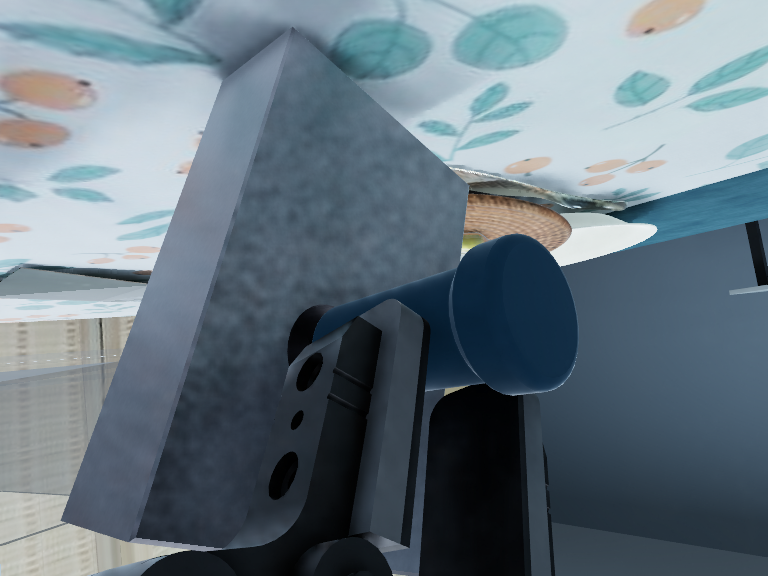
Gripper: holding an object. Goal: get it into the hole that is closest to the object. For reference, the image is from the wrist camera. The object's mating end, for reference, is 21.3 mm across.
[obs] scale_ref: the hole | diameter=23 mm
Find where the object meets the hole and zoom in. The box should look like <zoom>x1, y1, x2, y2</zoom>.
<zoom>190, 90, 600, 500</zoom>
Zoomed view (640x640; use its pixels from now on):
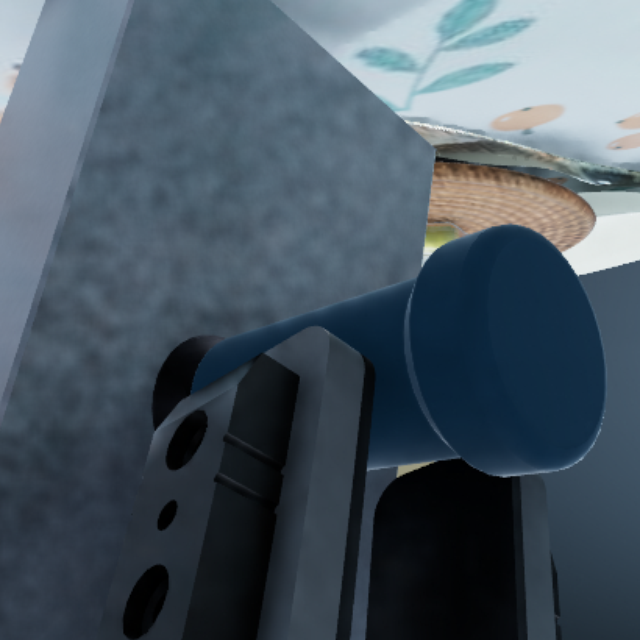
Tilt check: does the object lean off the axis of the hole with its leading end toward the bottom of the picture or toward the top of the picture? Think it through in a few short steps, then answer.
Leading end at (249, 409)
30 mm back along its center line: (412, 372)
If it were straight, that would be at (420, 386)
The difference has a component of 15.0 px toward the top of the picture
At about 8.39 px/mm, that's 15.0 / 8.39 = 1.8 mm
Its rear end leans asin(1.8 / 30) = 3° that way, so its leading end points toward the bottom of the picture
Answer: Down
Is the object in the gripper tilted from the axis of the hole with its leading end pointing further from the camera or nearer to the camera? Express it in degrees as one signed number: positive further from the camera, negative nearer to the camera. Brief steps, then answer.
Leading end at (249, 409)
30 mm back along its center line: (412, 372)
If it were straight, that would be at (420, 386)
The difference has a component of 5.0 px nearer to the camera
At about 4.86 px/mm, that's 5.0 / 4.86 = 1.0 mm
Its rear end leans asin(1.0 / 30) = 2° that way, so its leading end points further from the camera
Answer: 2
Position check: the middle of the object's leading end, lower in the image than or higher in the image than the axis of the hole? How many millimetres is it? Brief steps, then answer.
Leading end at (249, 409), hole at (215, 411)
Gap along the axis ≈ 7.0 mm
Pushed straight in, it lands at (216, 414)
Its miss has a component of 2.6 px toward the bottom of the picture
Scale that way ≈ 6.78 px/mm
Offset = 2.6 / 6.78 = 0.4 mm
Answer: Lower, 0.4 mm
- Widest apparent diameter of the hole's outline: 156 px
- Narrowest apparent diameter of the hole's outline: 117 px
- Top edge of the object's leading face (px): (236, 336)
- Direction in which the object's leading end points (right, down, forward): [-0.69, 0.23, 0.68]
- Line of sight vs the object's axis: 42 degrees
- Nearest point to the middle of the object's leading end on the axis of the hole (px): (247, 407)
